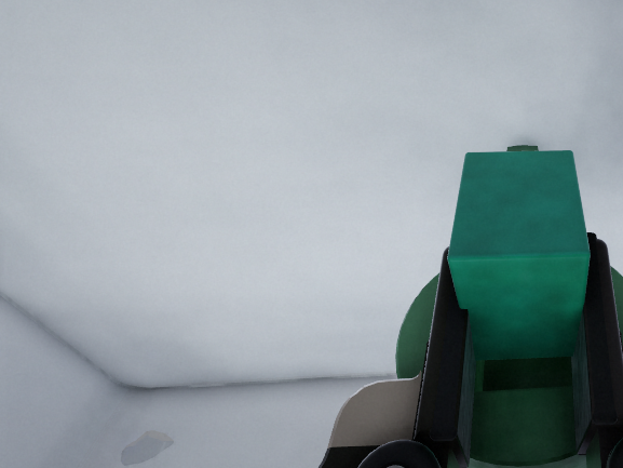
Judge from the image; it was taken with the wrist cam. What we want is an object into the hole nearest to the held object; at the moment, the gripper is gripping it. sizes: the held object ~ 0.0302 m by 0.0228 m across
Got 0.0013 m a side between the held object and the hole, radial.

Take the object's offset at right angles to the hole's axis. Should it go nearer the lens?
Yes
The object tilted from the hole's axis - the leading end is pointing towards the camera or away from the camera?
Away
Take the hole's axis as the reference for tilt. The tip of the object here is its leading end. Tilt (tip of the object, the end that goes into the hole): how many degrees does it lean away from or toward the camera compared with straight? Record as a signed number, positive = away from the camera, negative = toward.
2°
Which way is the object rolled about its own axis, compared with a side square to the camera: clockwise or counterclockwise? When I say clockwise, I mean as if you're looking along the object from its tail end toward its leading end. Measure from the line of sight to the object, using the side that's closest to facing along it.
Clockwise
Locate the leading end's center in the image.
[525, 301]
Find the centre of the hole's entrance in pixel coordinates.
[525, 326]
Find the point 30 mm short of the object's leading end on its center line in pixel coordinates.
[519, 206]
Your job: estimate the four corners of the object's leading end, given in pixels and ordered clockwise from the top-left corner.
[481, 256], [567, 253], [578, 357], [471, 362]
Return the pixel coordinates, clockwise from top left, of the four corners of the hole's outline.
[479, 279], [569, 274], [583, 385], [469, 392]
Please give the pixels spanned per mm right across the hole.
4.0
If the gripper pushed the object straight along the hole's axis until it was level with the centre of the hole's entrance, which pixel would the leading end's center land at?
[526, 323]
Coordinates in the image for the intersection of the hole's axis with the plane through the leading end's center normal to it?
[524, 304]
